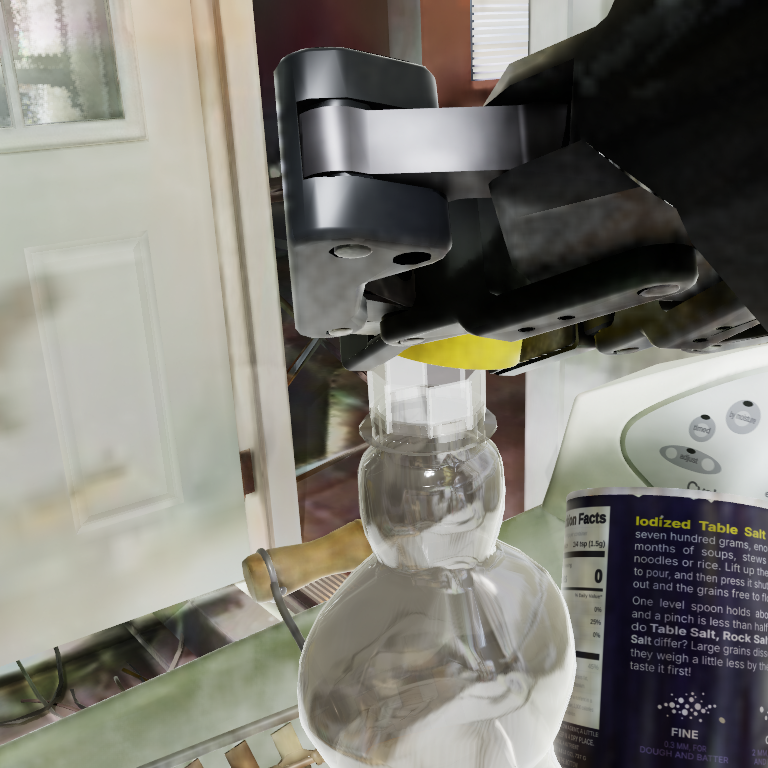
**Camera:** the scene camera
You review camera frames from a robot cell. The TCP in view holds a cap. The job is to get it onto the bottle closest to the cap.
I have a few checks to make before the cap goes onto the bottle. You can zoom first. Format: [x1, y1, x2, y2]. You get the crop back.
[320, 260, 630, 570]
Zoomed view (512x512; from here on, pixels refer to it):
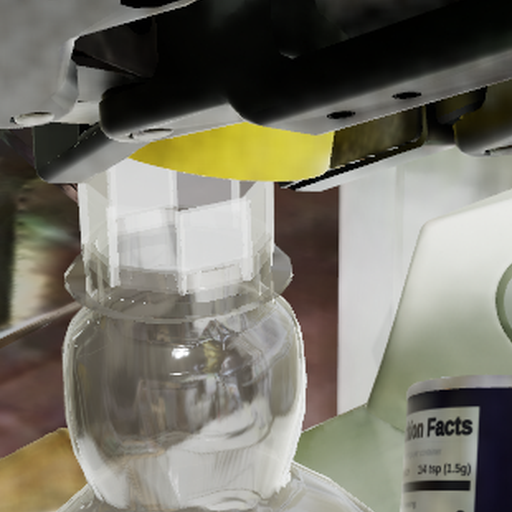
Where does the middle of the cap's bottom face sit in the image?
(211, 151)
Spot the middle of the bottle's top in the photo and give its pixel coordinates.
(174, 178)
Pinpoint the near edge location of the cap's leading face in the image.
(216, 178)
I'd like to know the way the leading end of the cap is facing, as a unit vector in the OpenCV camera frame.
[-0.12, 0.96, 0.25]
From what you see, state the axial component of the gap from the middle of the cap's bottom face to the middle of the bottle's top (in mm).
5
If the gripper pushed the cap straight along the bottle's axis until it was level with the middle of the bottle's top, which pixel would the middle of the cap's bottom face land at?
(212, 181)
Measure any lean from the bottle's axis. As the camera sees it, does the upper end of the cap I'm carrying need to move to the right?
No
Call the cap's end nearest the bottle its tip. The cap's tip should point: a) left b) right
b
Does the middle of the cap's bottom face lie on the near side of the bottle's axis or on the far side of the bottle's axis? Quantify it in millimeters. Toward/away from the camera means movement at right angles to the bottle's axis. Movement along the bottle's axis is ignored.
2 mm to the near side
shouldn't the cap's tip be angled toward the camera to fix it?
no
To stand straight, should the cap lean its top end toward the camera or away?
toward
